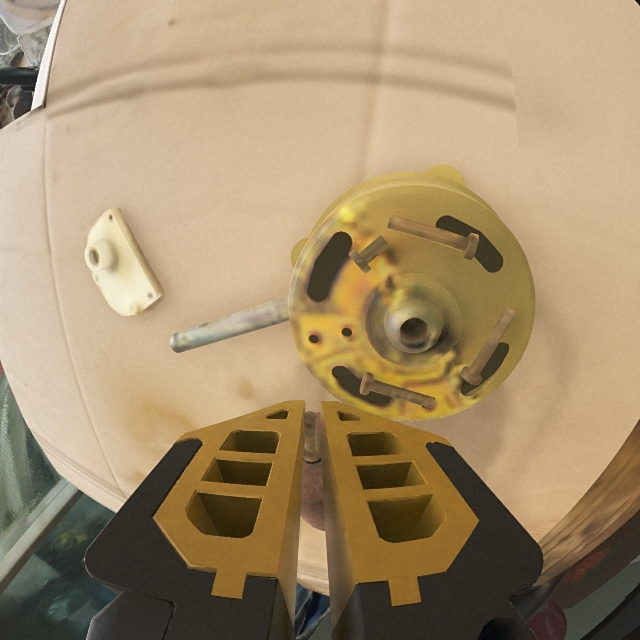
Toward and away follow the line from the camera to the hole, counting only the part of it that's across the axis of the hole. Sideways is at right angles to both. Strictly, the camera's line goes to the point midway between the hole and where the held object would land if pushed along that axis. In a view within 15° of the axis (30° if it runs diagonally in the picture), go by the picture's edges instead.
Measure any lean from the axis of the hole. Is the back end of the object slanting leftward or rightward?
It slants rightward.

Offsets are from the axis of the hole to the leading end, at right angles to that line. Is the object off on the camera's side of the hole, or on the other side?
the camera's side

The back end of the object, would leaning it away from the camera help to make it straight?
Yes

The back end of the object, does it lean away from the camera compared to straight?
No
